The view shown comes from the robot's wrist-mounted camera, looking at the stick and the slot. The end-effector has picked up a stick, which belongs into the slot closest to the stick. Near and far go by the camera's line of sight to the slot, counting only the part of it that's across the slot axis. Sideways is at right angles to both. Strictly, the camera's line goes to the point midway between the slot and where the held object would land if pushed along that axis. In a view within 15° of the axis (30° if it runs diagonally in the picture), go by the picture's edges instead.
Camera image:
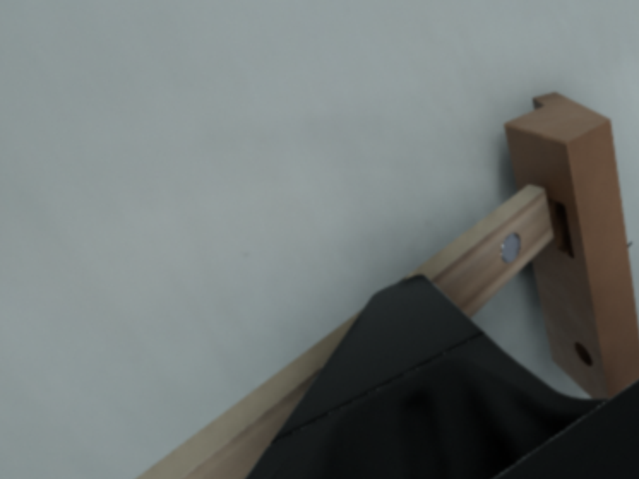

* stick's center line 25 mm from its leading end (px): x=484, y=259
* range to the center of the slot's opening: 13.1 cm
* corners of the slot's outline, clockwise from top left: x=546, y=196, x=564, y=205, x=574, y=259, x=556, y=248
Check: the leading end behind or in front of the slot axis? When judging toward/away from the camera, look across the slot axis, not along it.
behind
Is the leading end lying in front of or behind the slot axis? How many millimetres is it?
2.0 mm behind
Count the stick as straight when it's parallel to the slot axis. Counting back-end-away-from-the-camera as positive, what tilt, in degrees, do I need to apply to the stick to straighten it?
9 degrees
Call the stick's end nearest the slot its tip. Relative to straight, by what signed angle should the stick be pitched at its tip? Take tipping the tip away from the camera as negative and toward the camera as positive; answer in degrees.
+9°
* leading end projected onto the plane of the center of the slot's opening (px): x=545, y=208
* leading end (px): x=541, y=210
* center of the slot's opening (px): x=560, y=227
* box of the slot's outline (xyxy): [546, 196, 574, 259]
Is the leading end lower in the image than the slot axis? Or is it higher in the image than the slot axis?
higher
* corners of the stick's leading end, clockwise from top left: x=528, y=183, x=545, y=187, x=554, y=237, x=538, y=231
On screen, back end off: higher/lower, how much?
Lower, 7°
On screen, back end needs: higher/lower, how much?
Higher, 7°
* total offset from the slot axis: 7.8 mm
